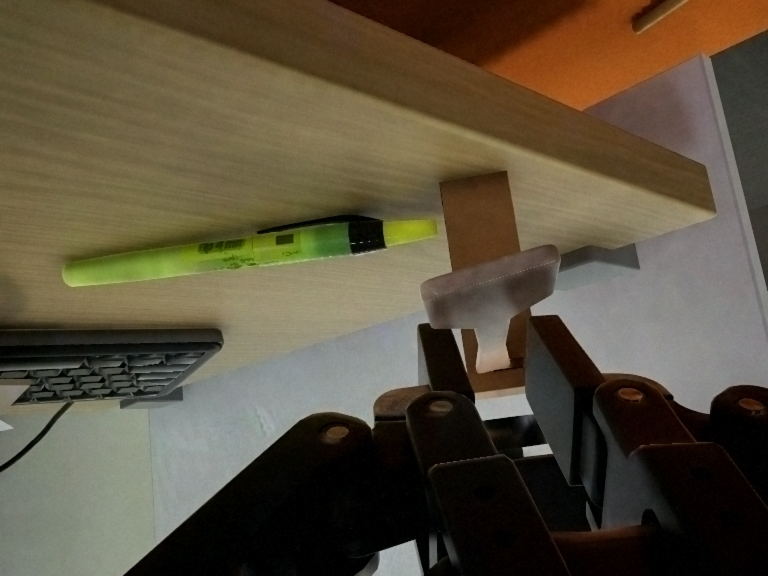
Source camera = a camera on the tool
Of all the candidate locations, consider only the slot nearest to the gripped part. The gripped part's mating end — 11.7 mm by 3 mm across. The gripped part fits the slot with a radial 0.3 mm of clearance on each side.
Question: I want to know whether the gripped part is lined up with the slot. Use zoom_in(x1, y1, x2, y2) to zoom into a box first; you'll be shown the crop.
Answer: zoom_in(440, 310, 560, 430)
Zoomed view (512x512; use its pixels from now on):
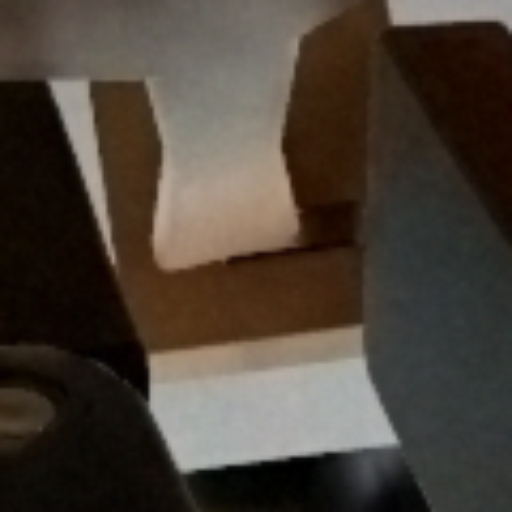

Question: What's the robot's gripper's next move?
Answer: Turn the gripped part 8.1° clockwise, as seen from its back end. Move the gripped part 5.1 mm right and 0.7 mm up in the image. Then push it straight in.

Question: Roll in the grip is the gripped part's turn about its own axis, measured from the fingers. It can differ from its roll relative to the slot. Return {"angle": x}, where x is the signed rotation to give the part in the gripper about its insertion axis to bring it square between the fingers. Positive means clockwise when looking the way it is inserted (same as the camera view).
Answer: {"angle": 11.4}

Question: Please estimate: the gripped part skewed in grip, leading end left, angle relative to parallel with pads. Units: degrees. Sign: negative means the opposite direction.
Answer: -10.0

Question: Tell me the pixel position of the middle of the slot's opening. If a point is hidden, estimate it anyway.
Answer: (289, 231)

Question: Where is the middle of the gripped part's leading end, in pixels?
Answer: (225, 238)

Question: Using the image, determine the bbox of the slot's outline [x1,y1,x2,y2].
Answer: [213, 200, 367, 263]

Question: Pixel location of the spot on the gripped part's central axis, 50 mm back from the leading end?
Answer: (222, 164)

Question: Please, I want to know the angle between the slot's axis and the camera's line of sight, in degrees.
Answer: 5.9°

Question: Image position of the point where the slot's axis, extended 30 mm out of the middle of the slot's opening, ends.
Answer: (286, 189)

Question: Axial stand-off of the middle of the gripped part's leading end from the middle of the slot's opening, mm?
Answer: Hard to tell from nearly end-on: about 0 to 23 mm. A look from the side would settle it.

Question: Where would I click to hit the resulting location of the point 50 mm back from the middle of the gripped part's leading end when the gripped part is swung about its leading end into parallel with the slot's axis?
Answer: (204, 162)

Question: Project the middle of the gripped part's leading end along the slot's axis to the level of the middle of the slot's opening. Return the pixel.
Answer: (226, 241)

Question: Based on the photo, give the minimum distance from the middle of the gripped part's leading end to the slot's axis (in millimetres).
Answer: 5.2 mm
